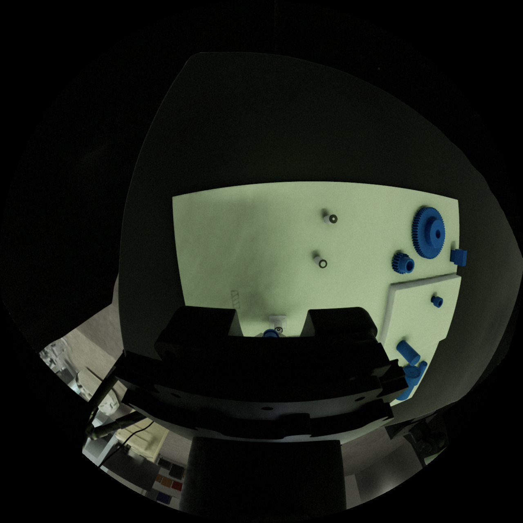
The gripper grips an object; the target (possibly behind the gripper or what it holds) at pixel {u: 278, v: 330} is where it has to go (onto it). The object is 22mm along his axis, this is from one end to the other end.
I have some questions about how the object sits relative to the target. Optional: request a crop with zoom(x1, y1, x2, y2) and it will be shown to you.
zoom(220, 280, 320, 380)
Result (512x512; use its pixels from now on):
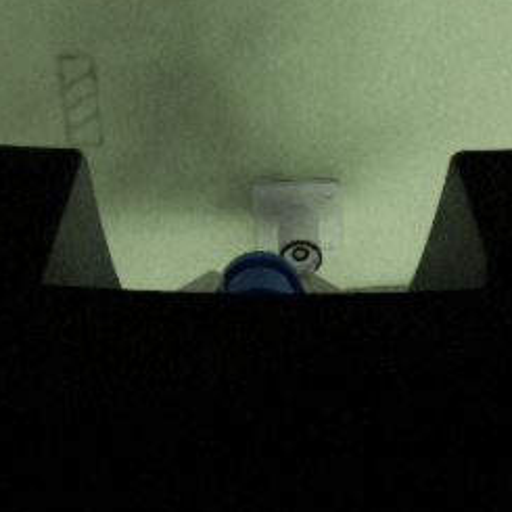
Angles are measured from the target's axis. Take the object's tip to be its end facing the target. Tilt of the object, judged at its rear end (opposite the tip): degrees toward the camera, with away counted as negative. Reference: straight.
8°
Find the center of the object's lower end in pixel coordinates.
[259, 286]
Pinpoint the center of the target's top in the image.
[300, 260]
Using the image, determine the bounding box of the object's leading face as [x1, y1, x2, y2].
[218, 249, 300, 321]
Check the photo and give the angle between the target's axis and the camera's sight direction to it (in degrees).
32
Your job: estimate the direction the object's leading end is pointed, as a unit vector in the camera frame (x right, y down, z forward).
[0.05, -0.03, 1.00]
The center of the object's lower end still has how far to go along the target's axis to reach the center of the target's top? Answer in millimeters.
8.8 mm
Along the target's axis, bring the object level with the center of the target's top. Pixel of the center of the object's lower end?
[260, 260]
